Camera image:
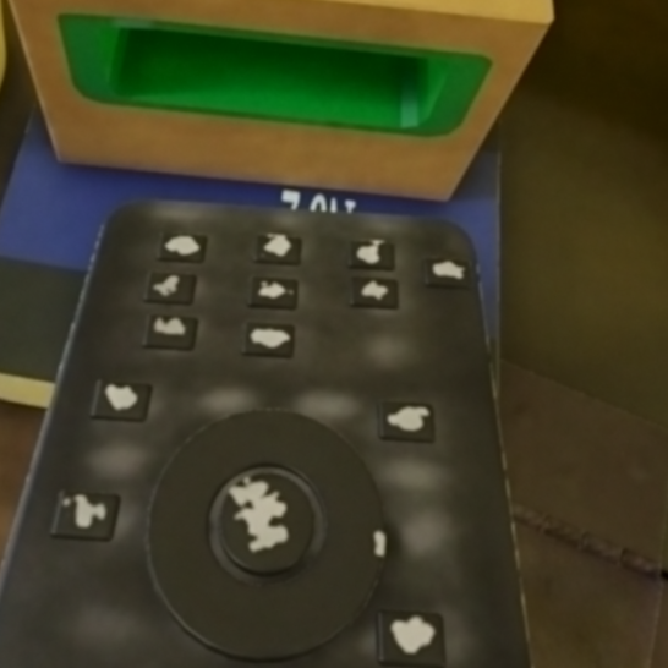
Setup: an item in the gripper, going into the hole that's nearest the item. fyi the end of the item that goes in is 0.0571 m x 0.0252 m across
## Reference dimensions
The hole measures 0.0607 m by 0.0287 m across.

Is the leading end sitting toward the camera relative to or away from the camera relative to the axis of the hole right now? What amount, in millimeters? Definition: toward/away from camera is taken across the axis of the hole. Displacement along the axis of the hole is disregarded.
0 mm
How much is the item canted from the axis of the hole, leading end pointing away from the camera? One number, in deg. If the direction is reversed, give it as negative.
24
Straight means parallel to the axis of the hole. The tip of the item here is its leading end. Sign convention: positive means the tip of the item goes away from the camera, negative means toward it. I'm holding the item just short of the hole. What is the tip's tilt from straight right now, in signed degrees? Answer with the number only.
24
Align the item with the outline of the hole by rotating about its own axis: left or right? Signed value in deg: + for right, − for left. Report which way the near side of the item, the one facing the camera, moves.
4
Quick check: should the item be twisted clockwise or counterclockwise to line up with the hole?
clockwise
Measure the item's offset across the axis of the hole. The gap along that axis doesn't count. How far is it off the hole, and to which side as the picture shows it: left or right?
6 mm to the right
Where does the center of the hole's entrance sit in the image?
[271, 80]
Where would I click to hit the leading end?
[288, 255]
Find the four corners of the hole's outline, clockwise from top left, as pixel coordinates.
[97, 22], [453, 60], [422, 130], [110, 97]
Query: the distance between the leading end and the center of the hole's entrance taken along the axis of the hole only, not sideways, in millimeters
31
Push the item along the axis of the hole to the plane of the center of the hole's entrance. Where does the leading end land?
[302, 83]
